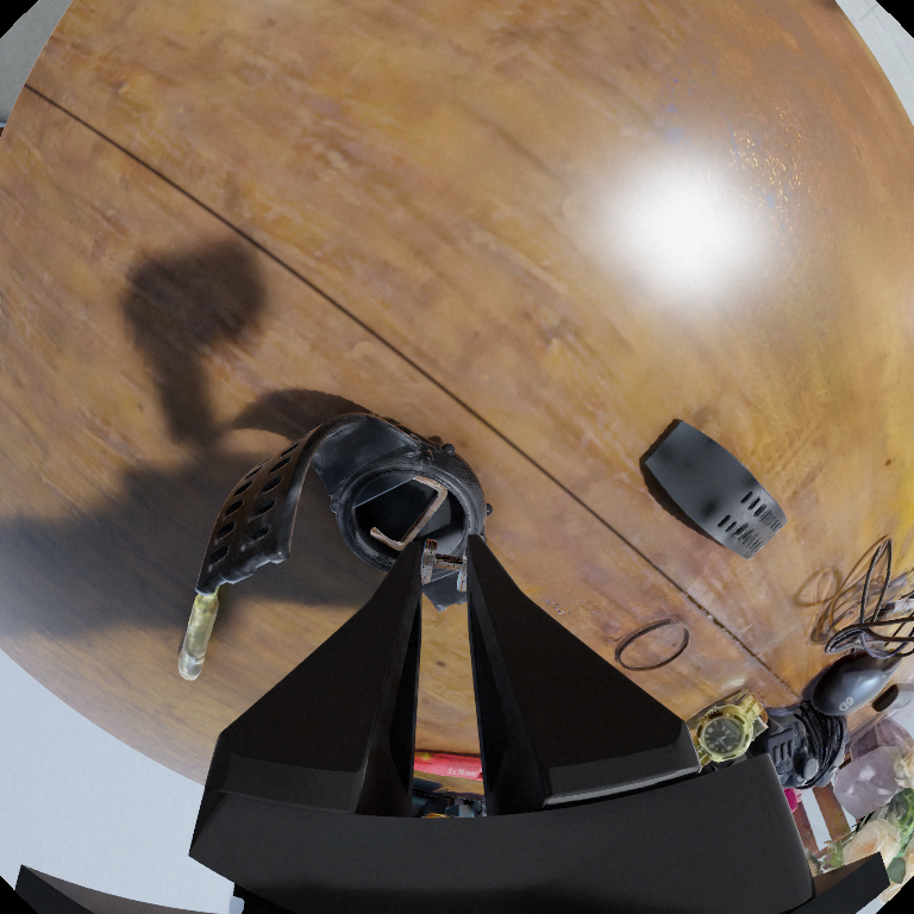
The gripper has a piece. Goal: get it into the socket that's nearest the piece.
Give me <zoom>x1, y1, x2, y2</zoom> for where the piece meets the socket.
<zoom>320, 400, 620, 700</zoom>
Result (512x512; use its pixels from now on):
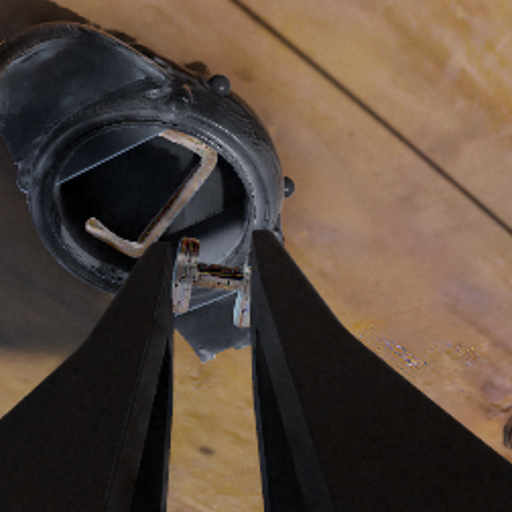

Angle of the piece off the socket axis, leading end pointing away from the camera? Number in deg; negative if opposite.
7

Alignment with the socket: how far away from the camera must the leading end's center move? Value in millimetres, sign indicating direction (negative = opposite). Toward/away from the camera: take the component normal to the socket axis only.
2

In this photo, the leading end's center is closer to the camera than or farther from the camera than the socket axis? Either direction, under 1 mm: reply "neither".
Closer
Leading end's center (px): (216, 277)
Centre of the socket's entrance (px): (149, 212)
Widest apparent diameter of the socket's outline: 199 px
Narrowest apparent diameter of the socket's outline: 157 px
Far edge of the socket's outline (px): (144, 285)
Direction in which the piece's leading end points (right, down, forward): [-0.03, -0.35, 0.94]

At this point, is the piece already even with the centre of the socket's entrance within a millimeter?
No
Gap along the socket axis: 17 mm
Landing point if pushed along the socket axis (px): (219, 213)
